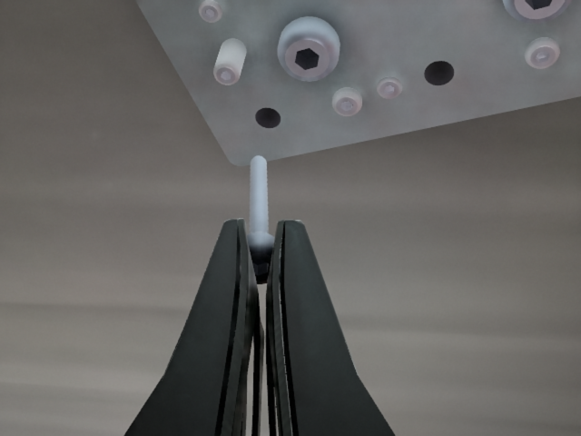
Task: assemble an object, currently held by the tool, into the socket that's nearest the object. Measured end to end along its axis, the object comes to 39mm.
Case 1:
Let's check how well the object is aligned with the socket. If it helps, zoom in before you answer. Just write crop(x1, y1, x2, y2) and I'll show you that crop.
crop(100, 20, 380, 300)
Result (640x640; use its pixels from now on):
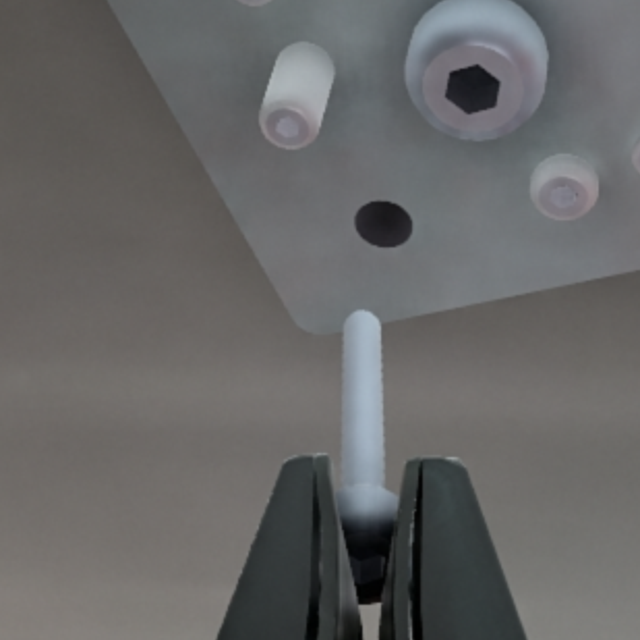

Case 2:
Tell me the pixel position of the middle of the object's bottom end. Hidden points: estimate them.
(361, 324)

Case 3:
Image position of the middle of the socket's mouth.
(383, 224)

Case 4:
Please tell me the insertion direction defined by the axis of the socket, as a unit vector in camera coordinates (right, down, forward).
[0.11, -0.73, 0.68]

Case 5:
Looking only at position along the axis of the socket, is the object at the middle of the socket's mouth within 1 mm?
no

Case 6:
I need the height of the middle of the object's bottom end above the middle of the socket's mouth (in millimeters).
17

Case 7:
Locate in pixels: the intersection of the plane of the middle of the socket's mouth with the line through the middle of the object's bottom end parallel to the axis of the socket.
(387, 209)

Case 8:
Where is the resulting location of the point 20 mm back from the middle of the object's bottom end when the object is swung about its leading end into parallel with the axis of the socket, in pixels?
(326, 484)

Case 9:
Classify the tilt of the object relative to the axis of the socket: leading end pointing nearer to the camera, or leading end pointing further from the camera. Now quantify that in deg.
18.3° further

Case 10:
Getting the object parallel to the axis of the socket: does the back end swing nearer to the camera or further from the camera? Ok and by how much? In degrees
18.3° further

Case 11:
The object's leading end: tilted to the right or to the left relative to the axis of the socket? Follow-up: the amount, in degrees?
5.4° left

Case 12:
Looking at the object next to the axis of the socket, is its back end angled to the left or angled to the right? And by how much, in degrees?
5.4° right

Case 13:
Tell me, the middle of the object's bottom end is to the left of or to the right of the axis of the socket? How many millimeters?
0 mm

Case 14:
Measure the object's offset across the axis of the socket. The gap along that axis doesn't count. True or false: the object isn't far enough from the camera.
True

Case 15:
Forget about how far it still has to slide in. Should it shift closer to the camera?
No

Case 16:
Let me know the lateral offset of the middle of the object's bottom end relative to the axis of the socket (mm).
2
